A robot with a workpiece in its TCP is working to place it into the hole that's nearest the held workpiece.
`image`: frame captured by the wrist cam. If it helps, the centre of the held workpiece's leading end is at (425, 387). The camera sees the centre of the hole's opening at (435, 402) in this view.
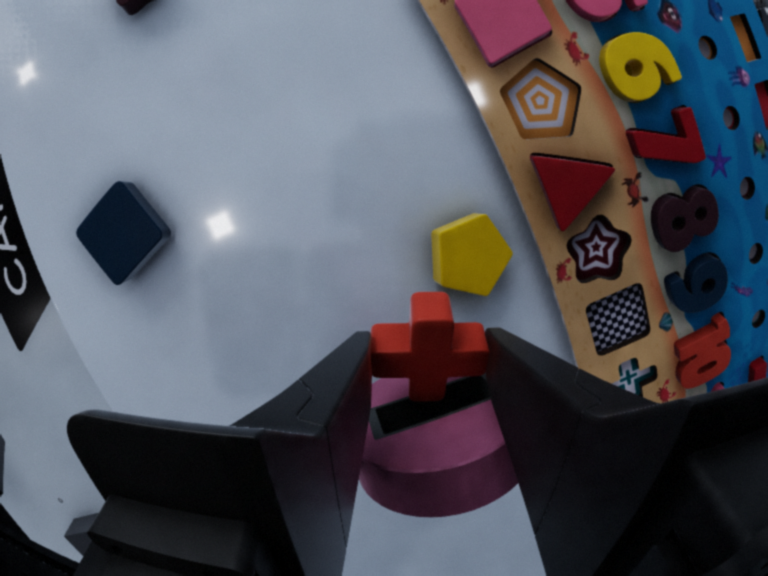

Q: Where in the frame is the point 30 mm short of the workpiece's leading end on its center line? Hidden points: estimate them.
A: (431, 313)
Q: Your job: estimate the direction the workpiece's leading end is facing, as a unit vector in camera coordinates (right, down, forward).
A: [0.02, 0.81, 0.59]
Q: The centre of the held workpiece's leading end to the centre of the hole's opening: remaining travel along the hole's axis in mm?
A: 4 mm
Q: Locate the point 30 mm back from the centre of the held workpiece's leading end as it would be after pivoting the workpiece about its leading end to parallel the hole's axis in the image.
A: (403, 298)
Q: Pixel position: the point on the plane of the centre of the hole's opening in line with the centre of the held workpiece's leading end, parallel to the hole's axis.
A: (427, 397)
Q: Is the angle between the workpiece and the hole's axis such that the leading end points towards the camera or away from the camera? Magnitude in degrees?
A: Away, 21°
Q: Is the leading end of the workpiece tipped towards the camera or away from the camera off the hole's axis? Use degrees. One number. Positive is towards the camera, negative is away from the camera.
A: -21
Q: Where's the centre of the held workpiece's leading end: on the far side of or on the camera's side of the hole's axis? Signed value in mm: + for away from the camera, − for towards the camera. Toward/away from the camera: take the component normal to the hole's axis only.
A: 4
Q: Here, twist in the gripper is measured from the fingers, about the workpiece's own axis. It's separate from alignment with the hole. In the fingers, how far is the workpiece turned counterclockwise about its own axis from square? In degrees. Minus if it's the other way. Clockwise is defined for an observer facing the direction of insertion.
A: -1
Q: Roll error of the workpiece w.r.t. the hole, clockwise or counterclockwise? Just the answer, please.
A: Clockwise
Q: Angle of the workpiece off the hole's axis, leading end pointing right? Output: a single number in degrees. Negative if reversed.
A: -12
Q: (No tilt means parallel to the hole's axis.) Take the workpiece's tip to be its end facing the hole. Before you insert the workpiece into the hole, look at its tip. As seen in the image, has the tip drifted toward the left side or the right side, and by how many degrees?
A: The left side, 12 degrees
